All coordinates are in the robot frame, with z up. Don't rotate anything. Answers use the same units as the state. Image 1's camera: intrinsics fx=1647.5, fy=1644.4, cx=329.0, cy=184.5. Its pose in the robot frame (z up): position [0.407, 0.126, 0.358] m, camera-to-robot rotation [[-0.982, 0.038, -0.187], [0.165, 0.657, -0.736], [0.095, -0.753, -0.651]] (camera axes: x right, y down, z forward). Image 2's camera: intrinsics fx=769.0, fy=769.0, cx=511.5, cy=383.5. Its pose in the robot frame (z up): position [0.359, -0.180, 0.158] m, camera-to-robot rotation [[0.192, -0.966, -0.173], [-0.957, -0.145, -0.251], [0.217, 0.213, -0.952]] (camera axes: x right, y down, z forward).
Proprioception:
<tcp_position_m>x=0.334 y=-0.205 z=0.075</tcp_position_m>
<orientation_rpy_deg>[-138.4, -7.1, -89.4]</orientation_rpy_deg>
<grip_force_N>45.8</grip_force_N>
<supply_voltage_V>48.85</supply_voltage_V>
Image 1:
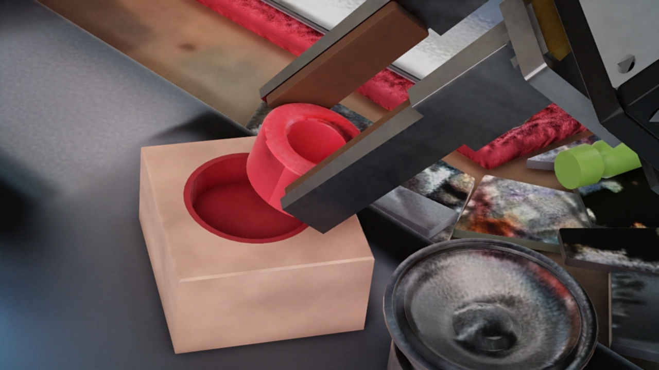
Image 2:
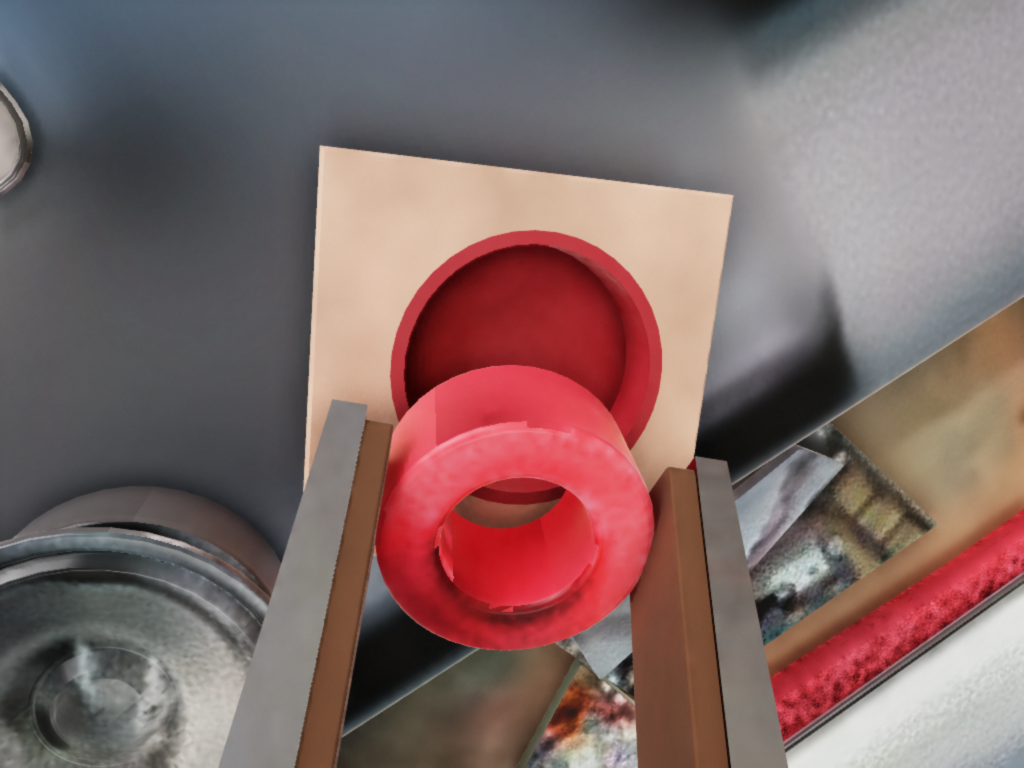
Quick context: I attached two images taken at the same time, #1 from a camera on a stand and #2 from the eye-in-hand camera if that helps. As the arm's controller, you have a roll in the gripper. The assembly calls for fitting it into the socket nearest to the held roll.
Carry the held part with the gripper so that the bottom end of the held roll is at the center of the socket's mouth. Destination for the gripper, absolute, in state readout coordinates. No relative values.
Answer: x=0.346 y=-0.208 z=0.067
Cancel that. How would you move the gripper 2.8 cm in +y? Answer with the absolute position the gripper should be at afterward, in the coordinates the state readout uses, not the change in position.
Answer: x=0.334 y=-0.177 z=0.075
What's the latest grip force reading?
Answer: 45.8 N
